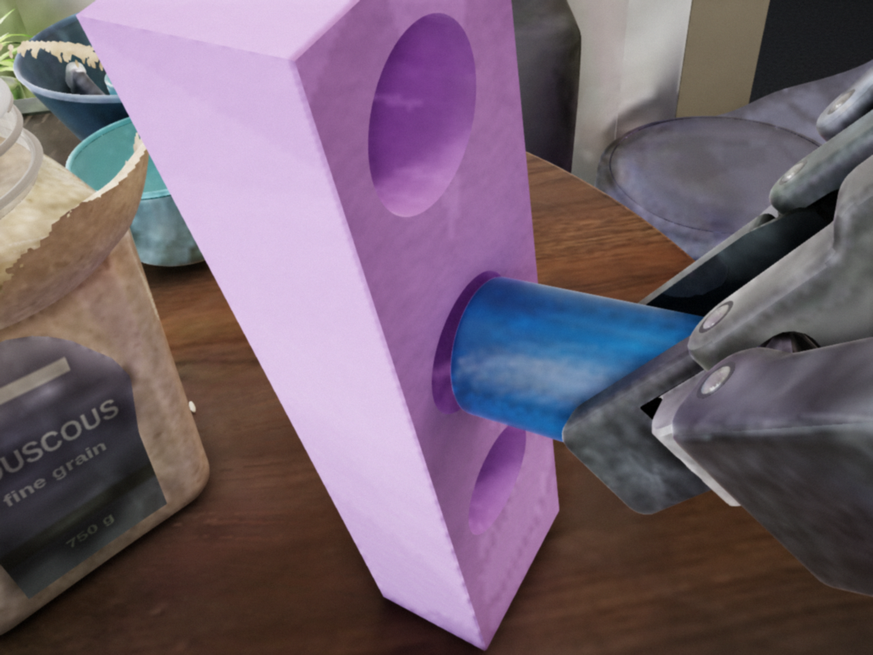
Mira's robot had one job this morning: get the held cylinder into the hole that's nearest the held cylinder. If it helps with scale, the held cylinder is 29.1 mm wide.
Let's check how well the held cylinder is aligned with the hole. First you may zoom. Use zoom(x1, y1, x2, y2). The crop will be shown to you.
zoom(360, 210, 630, 480)
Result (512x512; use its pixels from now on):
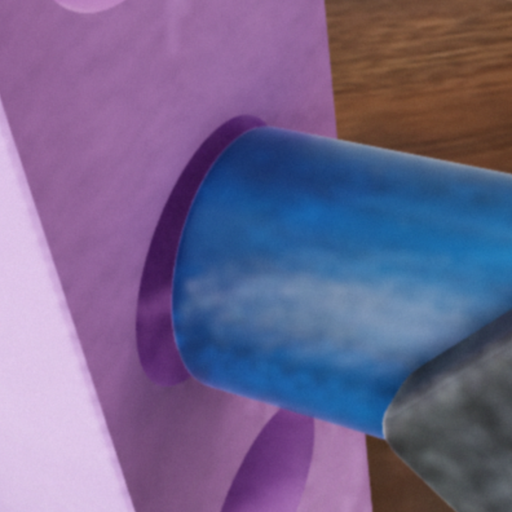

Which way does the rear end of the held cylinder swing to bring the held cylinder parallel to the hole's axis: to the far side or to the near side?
Far side

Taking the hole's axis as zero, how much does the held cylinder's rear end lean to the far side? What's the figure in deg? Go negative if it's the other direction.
-4

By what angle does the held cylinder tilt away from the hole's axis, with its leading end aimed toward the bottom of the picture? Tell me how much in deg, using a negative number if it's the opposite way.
5

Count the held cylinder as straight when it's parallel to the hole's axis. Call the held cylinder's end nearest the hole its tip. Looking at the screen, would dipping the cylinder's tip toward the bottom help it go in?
No
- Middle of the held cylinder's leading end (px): [237, 255]
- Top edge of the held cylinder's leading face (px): [272, 126]
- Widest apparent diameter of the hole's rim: 286 px
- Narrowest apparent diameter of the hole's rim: 111 px
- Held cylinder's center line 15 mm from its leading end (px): [362, 286]
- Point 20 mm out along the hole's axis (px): [378, 311]
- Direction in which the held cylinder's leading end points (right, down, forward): [-0.84, -0.21, 0.50]
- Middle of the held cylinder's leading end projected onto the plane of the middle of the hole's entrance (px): [213, 246]
